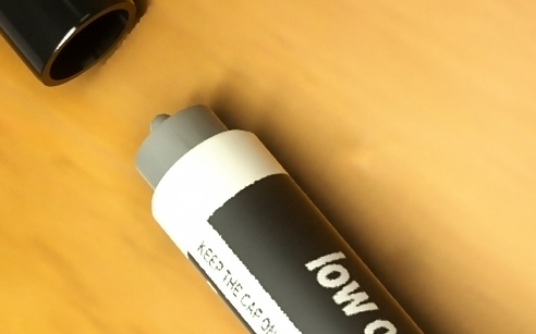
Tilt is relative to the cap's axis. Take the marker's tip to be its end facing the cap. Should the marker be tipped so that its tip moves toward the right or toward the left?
Its tip should move toward the left.
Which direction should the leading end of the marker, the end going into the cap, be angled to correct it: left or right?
left
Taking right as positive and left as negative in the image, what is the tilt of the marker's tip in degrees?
2°
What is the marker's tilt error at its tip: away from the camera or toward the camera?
The tip is off by 12° away from the camera.
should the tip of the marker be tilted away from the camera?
no
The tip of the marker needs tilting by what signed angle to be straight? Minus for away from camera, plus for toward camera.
+12°
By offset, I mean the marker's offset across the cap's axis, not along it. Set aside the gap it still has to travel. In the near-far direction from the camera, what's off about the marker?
It's too far from the camera.
